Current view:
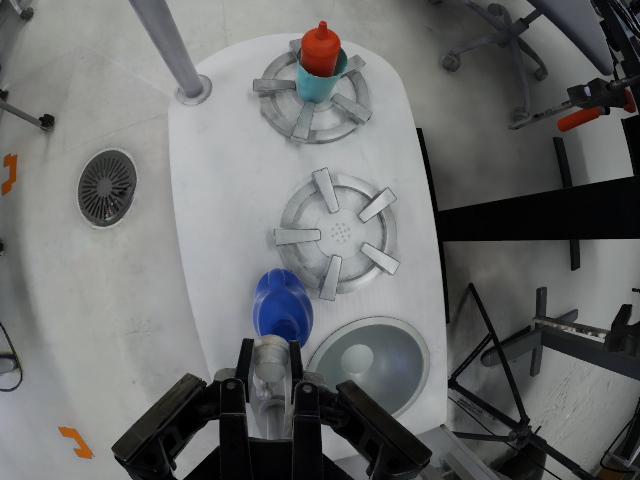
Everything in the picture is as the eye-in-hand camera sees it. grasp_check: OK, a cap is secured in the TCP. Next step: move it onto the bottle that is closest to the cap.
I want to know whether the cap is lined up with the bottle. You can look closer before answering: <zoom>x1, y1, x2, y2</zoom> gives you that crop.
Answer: <zoom>210, 280, 310, 380</zoom>
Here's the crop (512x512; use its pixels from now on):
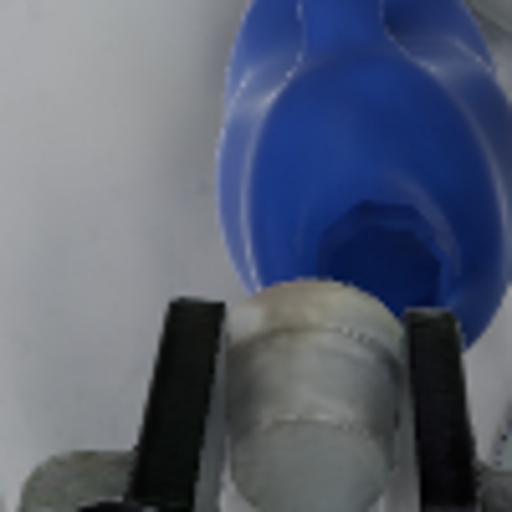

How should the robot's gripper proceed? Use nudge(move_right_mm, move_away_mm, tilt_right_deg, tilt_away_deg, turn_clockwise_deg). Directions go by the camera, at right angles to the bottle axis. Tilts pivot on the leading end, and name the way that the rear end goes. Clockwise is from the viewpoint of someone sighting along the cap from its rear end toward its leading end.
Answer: nudge(9.8, -4.6, 2, -17, 0)
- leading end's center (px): (314, 351)
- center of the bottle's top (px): (383, 281)
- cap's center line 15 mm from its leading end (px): (310, 426)
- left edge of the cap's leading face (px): (219, 350)
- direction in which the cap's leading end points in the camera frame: [-0.11, -0.30, 0.95]
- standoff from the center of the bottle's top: 14.6 mm
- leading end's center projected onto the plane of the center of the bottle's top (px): (314, 313)
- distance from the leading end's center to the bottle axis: 10.8 mm
